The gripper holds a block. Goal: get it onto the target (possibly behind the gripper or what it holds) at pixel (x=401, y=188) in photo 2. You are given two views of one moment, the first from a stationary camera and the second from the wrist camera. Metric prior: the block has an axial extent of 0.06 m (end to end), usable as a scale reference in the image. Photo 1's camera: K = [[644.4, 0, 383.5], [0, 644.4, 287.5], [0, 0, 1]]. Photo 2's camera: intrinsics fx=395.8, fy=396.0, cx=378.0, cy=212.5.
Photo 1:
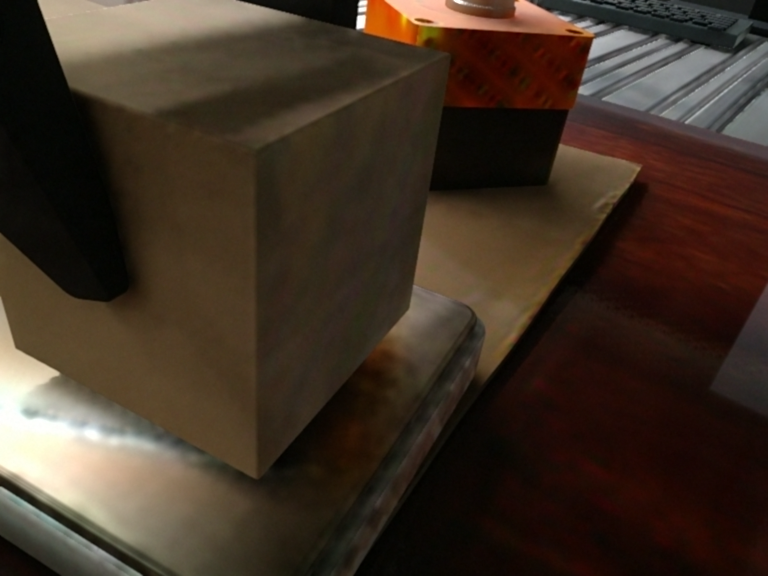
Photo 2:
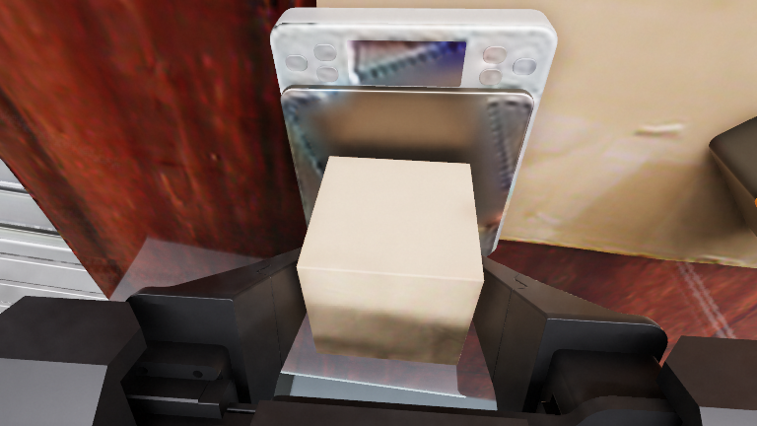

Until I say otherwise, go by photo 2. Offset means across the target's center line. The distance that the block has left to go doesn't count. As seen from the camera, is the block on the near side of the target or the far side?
far
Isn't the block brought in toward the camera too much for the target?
No
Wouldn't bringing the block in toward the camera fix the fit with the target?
Yes
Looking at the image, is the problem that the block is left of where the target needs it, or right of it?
It's left of it.
